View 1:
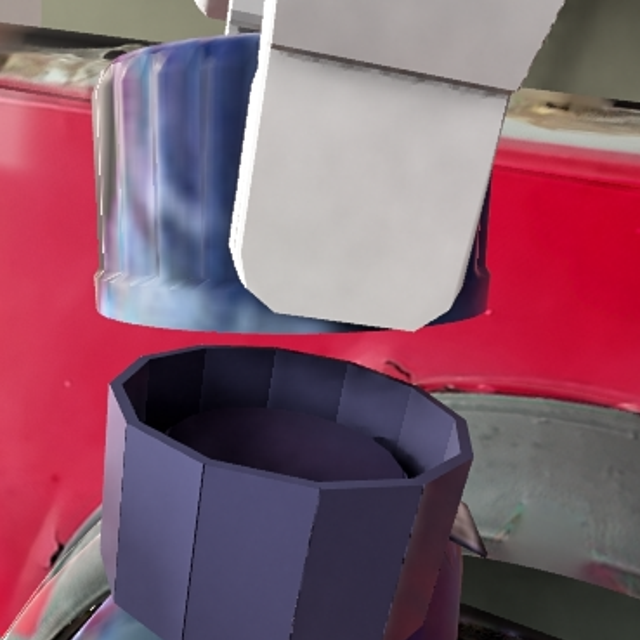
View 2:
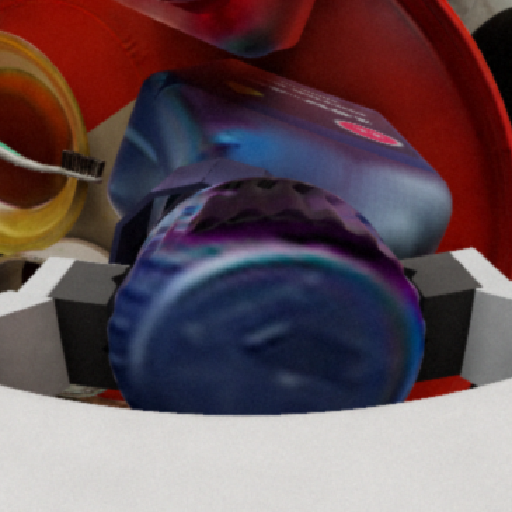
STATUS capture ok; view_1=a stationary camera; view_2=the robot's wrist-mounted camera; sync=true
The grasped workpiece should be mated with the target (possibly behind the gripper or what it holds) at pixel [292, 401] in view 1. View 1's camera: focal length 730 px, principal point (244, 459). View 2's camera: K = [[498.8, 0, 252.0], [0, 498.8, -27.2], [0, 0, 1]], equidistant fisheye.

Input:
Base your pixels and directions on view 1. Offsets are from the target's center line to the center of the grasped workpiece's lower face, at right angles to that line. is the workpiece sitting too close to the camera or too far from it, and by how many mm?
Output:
too far from the camera, 12.6 mm

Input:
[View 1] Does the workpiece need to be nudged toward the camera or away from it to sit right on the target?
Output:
Toward it

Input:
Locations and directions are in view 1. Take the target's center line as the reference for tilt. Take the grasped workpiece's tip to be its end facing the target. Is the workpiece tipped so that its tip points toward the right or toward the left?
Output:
Its tip points toward the right.

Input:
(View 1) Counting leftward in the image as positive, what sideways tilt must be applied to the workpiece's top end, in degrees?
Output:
-9°

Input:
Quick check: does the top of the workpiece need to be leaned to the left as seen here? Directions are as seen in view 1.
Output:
No.

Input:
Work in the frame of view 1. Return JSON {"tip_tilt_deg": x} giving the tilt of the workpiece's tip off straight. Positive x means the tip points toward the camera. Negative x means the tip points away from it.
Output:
{"tip_tilt_deg": 6}

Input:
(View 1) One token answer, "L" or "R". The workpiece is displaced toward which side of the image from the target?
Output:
L

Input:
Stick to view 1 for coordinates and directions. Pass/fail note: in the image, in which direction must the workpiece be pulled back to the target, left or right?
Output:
Right

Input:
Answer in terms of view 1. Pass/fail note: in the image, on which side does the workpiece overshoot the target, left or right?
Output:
Left
